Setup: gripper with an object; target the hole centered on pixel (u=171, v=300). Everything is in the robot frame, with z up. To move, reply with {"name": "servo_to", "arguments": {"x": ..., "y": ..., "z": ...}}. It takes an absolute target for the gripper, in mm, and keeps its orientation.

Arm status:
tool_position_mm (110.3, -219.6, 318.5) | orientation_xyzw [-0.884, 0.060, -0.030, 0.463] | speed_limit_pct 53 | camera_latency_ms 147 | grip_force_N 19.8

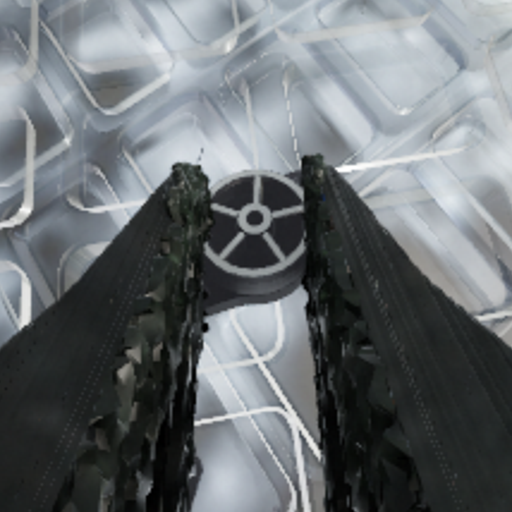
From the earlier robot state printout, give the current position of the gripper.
(110.3, -219.6, 318.5)
